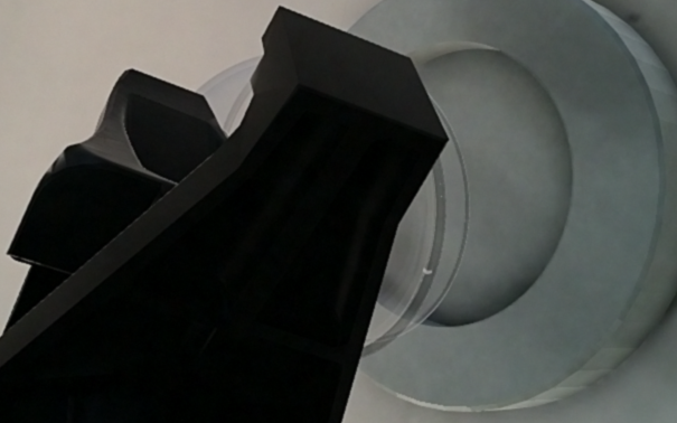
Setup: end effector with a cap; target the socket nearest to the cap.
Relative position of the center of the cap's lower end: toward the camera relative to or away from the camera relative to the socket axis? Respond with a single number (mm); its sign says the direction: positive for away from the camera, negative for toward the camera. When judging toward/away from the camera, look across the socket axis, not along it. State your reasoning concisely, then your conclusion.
Leading end at (350, 199), socket at (435, 180)
Gap along the axis ≈ 27.9 mm
Pushed straight in, it lands at (411, 208)
Its miss has a component of 19.3 px away from the camera
Scale that way ≈ 2.72 px/mm
Offset = 19.3 / 2.72 = 7.1 mm
Answer: 7.1
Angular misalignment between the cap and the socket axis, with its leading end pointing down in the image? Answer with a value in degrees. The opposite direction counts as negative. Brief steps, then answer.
Leading end at (350, 199)
10 mm back along its center line: (325, 199)
If it were straight, that would be at (325, 195)
The difference has a component of 4.0 px down in the image
At about 3.57 px/mm, that's 4.0 / 3.57 = 1.1 mm
Its tail end leans asin(1.1 / 10) = 6° that way, so its leading end points up in the image
Answer: -6
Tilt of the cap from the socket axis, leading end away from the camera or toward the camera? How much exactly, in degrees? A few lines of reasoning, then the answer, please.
Leading end at (350, 199)
10 mm back along its center line: (325, 199)
If it were straight, that would be at (325, 195)
The difference has a component of 0.2 px toward the camera
At about 2.62 px/mm, that's 0.2 / 2.62 = 0.1 mm
Its tail end leans asin(0.1 / 10) = 1° that way, so its leading end points away from the camera
Answer: away, 1°
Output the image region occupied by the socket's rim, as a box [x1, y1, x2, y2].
[329, 41, 572, 326]
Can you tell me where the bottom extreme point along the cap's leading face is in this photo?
(338, 337)
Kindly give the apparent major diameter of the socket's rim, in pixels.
287 px
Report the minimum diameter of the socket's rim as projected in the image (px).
240 px
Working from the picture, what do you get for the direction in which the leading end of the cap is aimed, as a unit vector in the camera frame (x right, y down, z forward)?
[0.80, 0.05, 0.60]
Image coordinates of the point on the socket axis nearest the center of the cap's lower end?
(374, 169)
